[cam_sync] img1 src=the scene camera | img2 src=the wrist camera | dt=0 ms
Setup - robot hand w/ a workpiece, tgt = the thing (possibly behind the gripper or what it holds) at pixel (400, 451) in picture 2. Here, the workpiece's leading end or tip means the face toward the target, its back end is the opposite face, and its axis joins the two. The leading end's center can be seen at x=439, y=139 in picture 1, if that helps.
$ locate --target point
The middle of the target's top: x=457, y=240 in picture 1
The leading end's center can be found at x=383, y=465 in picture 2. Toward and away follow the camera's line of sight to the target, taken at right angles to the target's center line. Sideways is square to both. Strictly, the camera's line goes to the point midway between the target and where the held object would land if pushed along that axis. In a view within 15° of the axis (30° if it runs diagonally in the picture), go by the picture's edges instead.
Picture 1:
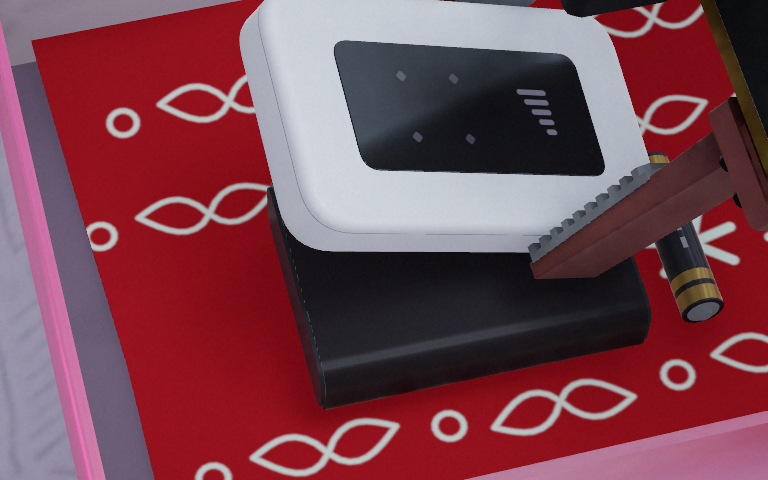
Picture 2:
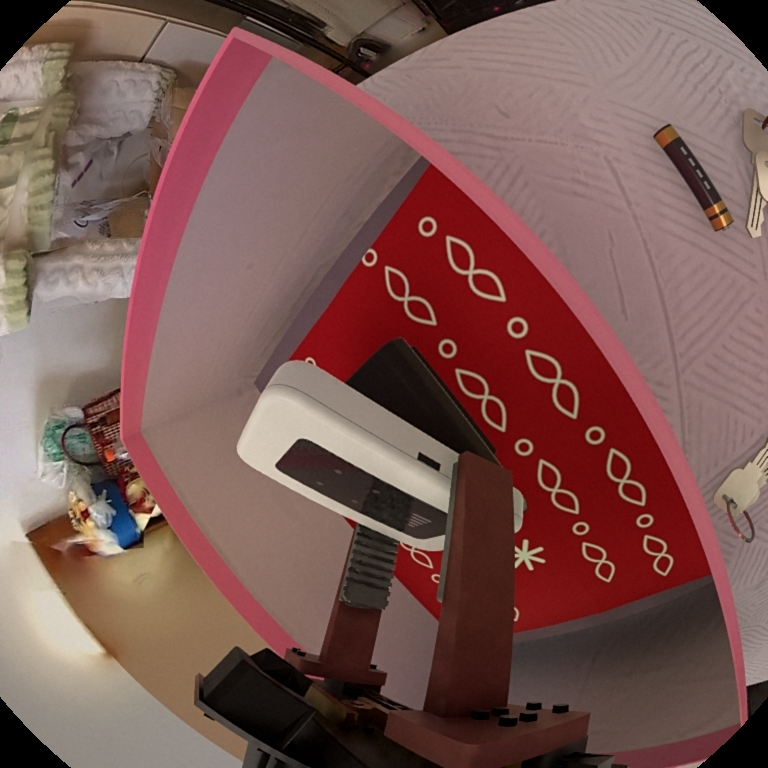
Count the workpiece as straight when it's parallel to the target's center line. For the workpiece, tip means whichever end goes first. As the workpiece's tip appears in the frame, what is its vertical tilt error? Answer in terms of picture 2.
Tip tilted up
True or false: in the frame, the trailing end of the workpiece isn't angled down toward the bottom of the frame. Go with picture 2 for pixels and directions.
False
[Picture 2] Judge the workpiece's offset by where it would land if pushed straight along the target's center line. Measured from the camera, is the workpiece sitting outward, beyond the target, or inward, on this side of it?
Inward
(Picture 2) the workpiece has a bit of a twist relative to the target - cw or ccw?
ccw
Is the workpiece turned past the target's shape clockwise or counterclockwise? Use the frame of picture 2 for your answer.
counterclockwise
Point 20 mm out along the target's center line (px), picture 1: x=462, y=193
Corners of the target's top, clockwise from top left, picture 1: x=266, y=180, x=587, y=119, x=652, y=302, x=317, y=370
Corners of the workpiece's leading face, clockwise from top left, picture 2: x=291, y=346, x=533, y=495, x=434, y=527, x=247, y=428
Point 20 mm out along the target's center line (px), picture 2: x=376, y=474
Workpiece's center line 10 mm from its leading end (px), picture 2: x=375, y=489
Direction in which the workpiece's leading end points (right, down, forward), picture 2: [0.25, -0.70, 0.66]
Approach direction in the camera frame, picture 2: [0.50, -0.30, 0.81]
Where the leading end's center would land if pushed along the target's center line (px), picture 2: x=414, y=435
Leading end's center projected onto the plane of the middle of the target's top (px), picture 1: x=433, y=201
